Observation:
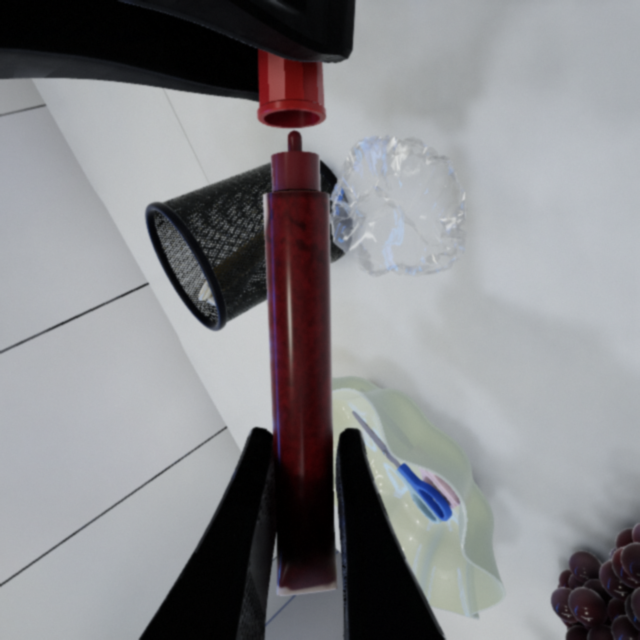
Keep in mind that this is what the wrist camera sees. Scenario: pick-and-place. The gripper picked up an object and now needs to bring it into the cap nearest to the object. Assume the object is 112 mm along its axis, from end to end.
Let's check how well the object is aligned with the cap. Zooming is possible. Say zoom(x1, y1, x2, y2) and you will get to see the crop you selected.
zoom(170, 80, 410, 320)
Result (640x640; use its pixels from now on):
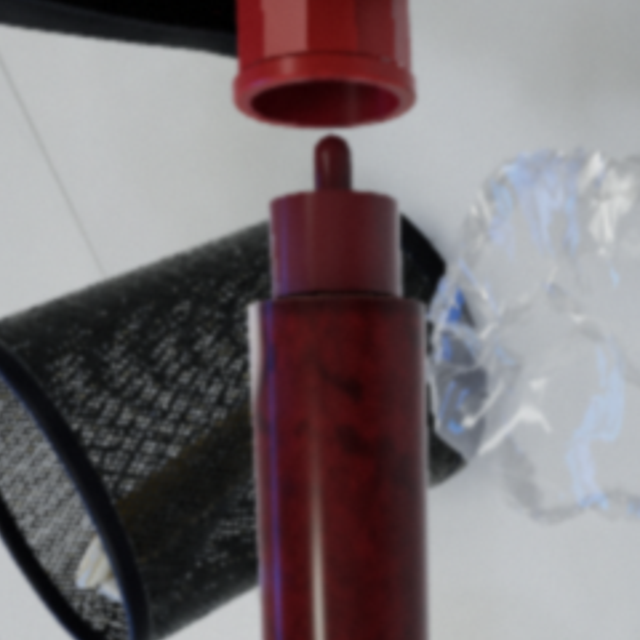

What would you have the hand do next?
It's lined up and straight, so slide it straight in.
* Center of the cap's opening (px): (325, 104)
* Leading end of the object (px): (332, 135)
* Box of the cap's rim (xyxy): [250, 80, 399, 125]
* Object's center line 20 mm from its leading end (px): (339, 391)
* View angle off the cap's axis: 74.3°
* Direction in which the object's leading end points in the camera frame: [-0.02, -0.99, -0.17]
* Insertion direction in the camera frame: [-0.03, -0.98, -0.18]
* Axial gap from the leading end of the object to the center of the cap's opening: 2.3 mm
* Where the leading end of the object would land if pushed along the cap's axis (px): (331, 104)
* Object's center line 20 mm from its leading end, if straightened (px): (341, 391)
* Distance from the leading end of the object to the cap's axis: 0.4 mm
